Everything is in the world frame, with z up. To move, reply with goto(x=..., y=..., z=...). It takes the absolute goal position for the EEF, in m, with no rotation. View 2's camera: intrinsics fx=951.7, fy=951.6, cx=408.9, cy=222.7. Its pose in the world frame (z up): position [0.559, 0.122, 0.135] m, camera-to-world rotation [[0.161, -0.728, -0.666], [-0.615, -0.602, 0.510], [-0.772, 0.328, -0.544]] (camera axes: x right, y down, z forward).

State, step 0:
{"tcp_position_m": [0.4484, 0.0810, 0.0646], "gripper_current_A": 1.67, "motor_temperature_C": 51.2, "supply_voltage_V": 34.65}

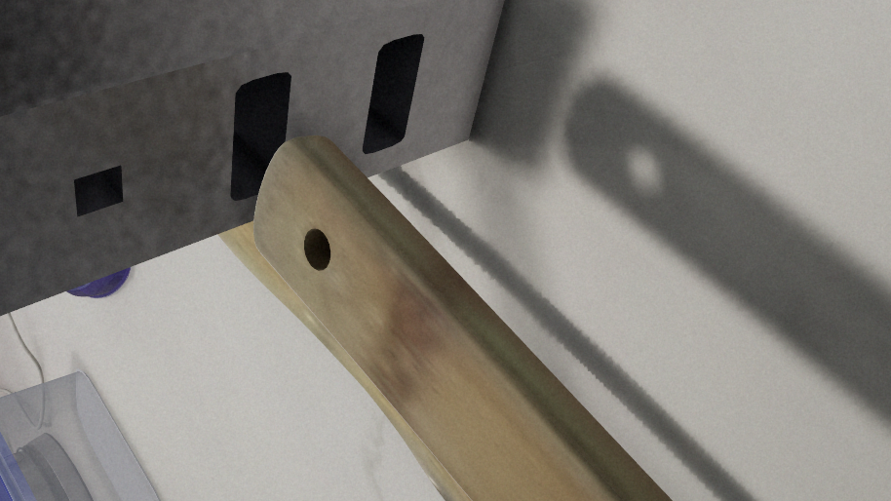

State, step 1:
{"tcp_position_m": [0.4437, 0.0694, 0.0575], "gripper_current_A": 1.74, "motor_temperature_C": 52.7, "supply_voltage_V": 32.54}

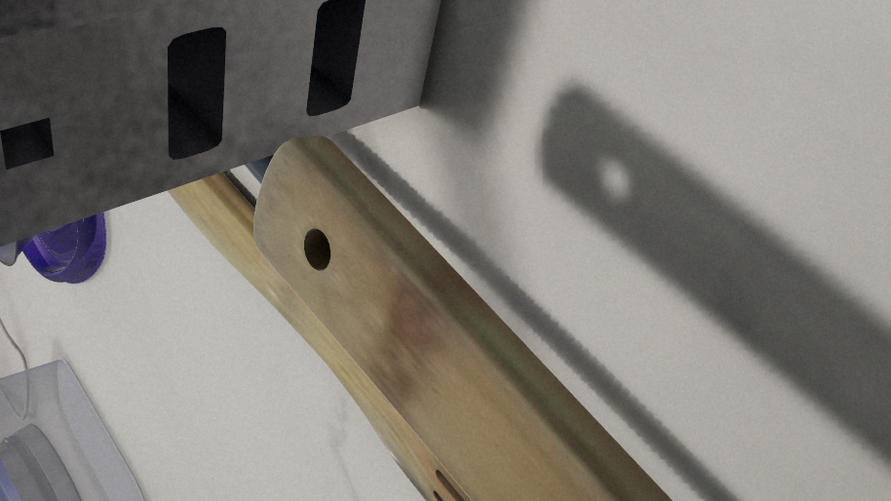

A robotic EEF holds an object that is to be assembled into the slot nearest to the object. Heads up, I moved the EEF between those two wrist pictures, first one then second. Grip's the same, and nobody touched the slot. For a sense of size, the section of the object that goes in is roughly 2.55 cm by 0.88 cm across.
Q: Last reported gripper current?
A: 1.74 A
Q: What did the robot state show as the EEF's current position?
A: [0.4437, 0.0694, 0.0575]
